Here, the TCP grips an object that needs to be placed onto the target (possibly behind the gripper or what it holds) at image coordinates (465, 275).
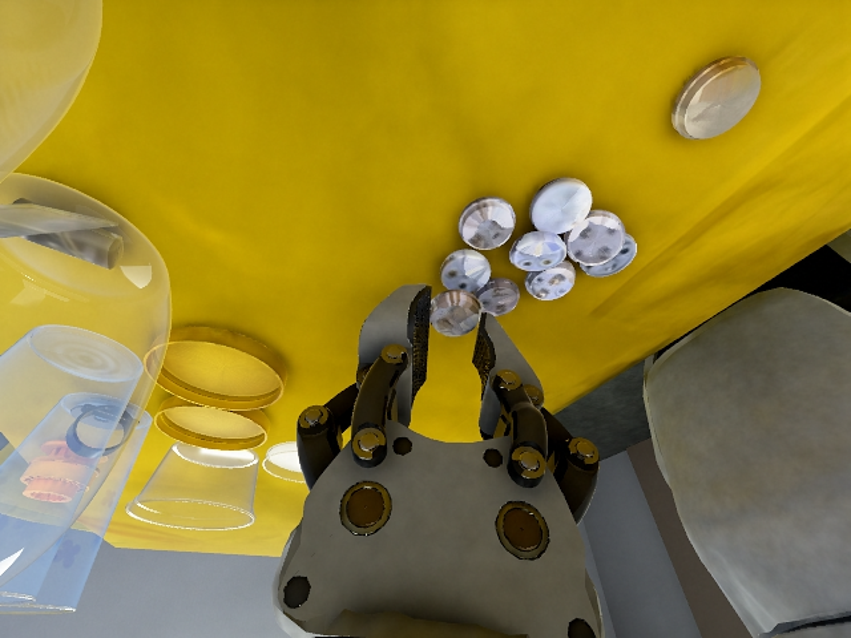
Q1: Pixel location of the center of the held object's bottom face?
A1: [454, 310]
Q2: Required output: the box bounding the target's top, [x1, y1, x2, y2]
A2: [440, 255, 491, 293]
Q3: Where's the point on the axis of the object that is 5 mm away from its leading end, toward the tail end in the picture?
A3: [454, 316]
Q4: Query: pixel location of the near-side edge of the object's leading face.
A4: [451, 288]
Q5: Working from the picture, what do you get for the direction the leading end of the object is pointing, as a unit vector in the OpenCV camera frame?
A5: [-0.01, -0.63, 0.78]
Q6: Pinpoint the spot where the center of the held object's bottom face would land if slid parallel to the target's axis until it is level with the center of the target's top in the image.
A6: [451, 285]
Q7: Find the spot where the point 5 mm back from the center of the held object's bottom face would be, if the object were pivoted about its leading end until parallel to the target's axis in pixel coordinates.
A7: [454, 317]
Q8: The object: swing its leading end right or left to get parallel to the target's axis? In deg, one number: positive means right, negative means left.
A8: +1
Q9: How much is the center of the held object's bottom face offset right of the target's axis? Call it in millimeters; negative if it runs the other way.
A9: -7.7
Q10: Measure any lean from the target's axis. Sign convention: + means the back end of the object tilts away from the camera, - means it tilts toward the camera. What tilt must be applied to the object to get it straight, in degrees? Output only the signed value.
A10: +9
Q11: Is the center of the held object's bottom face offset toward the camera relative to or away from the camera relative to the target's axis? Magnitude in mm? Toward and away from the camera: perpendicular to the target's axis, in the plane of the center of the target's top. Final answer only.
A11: 5.6 mm away
